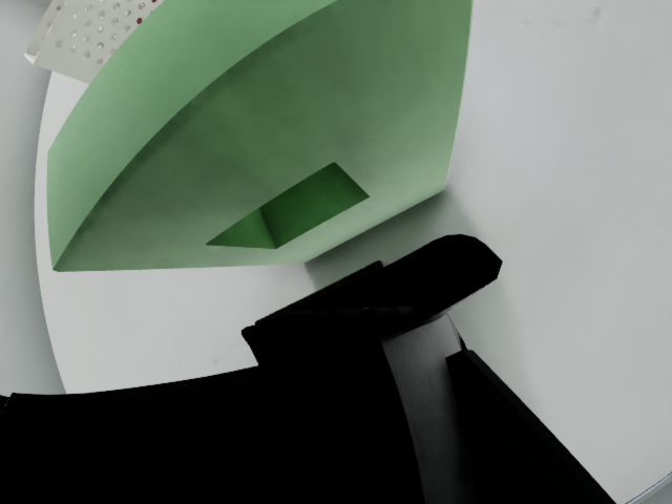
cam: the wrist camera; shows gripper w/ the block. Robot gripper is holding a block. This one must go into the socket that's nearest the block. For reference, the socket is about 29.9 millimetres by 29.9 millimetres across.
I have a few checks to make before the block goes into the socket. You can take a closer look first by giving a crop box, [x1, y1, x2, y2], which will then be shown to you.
[90, 30, 410, 350]
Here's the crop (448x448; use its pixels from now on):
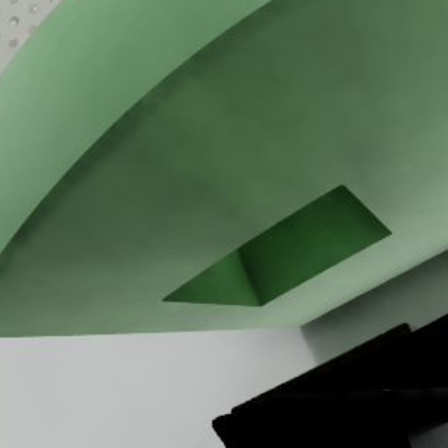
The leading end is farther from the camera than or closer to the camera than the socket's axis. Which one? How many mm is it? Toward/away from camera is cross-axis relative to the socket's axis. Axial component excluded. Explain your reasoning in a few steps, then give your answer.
Leading end at (336, 362), socket at (290, 261)
Gap along the axis ≈ 16.9 mm
Pushed straight in, it lands at (296, 275)
Its miss has a component of 15.1 px farther from the camera
Scale that way ≈ 1.72 px/mm
Offset = 15.1 / 1.72 = 8.8 mm
Final answer: farther, 8.8 mm
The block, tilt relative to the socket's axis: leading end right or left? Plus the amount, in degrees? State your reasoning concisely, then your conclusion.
Leading end at (336, 362)
10 mm back along its center line: (362, 414)
If it were straight, that would be at (361, 415)
The difference has a component of 1.2 px right
At about 5.89 px/mm, that's 1.2 / 5.89 = 0.2 mm
Its tail end leans asin(0.2 / 10) = 1° that way, so its leading end points left
Final answer: left, 1 degree
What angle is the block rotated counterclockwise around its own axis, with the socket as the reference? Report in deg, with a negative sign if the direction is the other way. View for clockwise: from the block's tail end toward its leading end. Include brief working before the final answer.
Across its leading end, its midline runs from (266, 396) to (413, 323)
Matched to the socket, that would run from (269, 395) to (412, 323)
So it's rolled about 5° clockwise
Final answer: -5
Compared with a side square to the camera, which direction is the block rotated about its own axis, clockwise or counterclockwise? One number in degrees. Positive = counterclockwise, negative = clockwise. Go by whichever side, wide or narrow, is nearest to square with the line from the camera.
+14
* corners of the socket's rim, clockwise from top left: (159, 301), (342, 183), (392, 233), (261, 306)
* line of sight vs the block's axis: 87 degrees
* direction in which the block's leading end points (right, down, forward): [-0.44, -0.89, 0.15]
